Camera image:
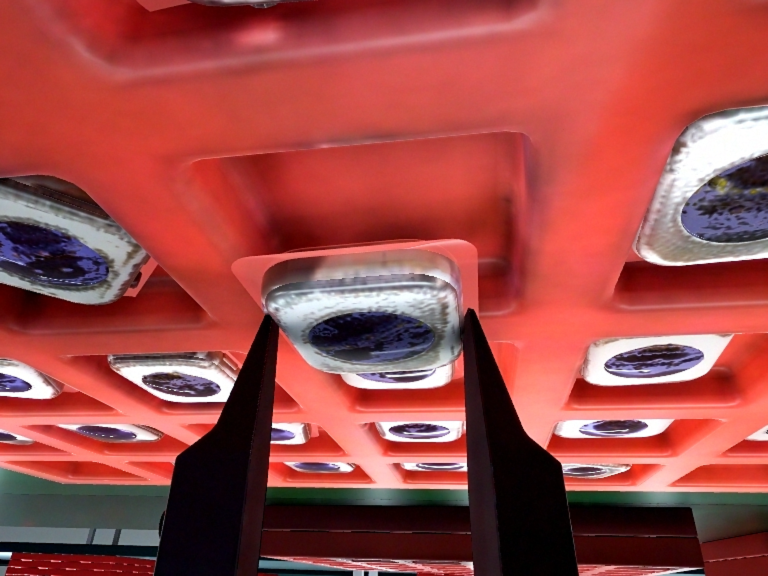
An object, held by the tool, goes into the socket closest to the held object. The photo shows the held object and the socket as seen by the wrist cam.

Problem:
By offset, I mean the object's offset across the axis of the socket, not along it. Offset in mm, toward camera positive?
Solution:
-15.1 mm
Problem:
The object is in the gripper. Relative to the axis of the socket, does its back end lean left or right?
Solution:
right
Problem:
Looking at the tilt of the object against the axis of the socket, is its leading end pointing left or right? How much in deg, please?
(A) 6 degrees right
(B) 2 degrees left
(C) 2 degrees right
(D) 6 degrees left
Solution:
B
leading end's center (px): (372, 297)
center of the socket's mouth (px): (381, 253)
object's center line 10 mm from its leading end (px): (372, 340)
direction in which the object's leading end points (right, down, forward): [0.00, -0.87, 0.49]
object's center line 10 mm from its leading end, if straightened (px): (370, 340)
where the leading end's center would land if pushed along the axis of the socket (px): (372, 291)
